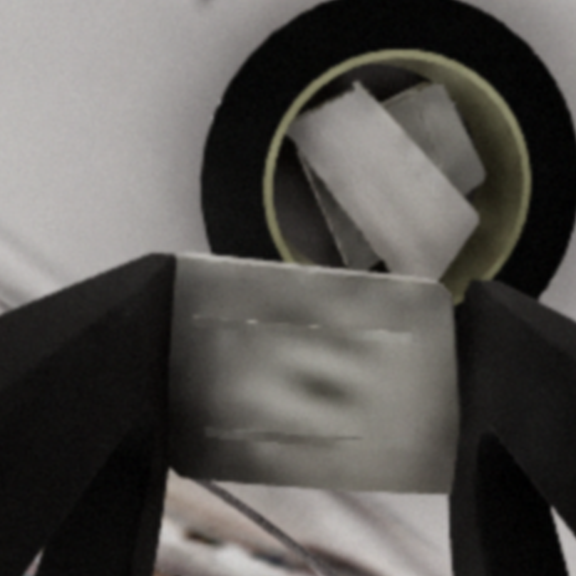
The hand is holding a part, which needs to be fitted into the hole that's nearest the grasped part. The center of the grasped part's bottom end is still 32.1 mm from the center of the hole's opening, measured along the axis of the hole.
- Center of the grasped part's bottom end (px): [315, 365]
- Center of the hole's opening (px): [403, 188]
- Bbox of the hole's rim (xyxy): [273, 58, 523, 312]
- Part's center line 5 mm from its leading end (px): [316, 375]
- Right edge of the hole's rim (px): [524, 186]
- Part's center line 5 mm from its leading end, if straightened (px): [321, 384]
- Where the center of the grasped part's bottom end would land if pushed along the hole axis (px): [288, 283]
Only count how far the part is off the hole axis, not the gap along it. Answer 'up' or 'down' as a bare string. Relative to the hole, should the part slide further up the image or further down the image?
up
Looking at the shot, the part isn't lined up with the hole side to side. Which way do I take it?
Right
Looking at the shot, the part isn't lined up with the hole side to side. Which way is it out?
Left
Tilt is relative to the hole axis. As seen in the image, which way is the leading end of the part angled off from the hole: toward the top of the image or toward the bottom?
bottom
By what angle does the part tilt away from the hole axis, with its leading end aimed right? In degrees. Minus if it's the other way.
5.1
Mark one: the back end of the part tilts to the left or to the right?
left
